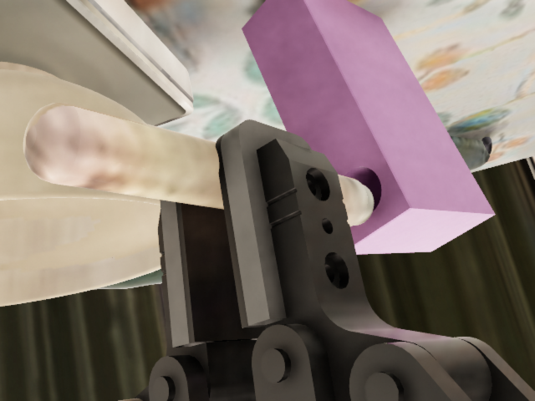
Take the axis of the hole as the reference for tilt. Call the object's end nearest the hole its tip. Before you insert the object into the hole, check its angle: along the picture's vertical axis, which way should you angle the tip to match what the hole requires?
Up

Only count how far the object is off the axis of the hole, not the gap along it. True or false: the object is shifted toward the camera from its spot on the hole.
True

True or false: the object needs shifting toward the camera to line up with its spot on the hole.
False

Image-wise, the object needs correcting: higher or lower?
Higher

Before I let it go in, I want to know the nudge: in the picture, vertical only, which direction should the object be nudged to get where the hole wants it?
Up
